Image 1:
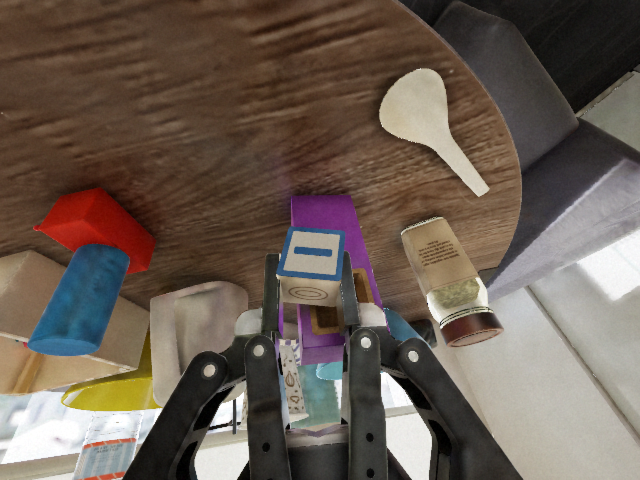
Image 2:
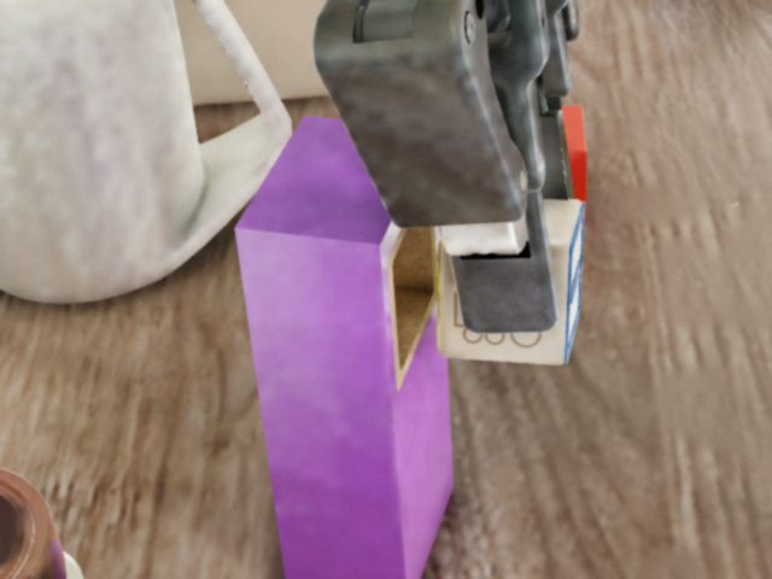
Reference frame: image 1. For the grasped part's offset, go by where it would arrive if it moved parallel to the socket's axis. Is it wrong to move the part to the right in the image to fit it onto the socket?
No
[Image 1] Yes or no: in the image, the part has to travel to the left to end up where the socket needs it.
No
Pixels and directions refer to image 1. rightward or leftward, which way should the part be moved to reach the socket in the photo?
rightward
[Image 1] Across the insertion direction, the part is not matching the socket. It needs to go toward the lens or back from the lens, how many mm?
Toward the lens, 4.2 mm.
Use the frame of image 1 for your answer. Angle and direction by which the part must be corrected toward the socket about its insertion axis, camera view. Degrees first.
14.4° counterclockwise
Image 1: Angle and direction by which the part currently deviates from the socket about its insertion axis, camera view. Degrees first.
14.4° clockwise
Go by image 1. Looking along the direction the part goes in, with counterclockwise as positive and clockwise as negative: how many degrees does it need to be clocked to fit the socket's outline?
14.4°
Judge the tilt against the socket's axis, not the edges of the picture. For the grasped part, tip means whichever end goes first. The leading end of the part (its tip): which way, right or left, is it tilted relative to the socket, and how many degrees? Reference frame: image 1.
Right, 3.9°
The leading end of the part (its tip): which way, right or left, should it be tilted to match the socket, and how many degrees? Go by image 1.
Left, 3.9°
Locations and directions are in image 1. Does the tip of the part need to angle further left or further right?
Further left
